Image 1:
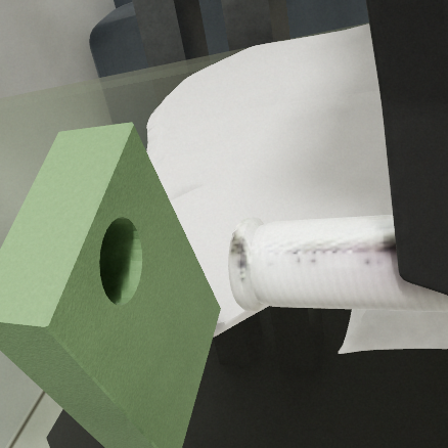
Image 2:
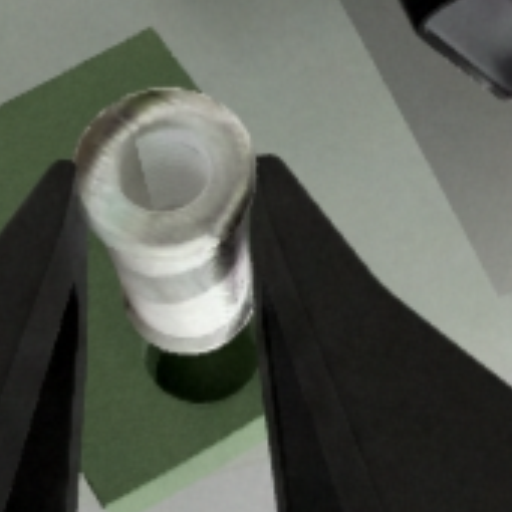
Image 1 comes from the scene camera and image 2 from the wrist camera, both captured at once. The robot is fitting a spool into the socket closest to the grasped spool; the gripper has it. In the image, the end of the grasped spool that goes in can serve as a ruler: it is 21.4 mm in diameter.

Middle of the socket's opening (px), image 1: (122, 261)
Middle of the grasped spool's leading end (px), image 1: (244, 264)
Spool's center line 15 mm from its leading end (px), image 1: (312, 263)
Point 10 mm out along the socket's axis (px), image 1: (156, 262)
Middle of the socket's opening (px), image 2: (202, 346)
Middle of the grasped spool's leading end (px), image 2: (189, 291)
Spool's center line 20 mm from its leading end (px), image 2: (179, 252)
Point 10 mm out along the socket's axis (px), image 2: (197, 331)
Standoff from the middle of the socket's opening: 32.4 mm
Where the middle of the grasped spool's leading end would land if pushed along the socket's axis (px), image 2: (204, 347)
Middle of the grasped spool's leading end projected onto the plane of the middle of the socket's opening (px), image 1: (121, 261)

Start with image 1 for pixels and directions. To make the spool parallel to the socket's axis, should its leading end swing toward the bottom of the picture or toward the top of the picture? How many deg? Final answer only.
3° up

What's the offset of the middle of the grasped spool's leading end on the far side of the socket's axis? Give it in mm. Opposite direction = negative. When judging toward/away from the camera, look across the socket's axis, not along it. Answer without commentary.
-0.5

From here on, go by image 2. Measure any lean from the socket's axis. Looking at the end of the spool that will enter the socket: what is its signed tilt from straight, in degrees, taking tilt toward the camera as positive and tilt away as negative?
-4°

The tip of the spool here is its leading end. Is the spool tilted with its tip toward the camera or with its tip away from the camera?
It's tilted 4° with its tip away from the camera.
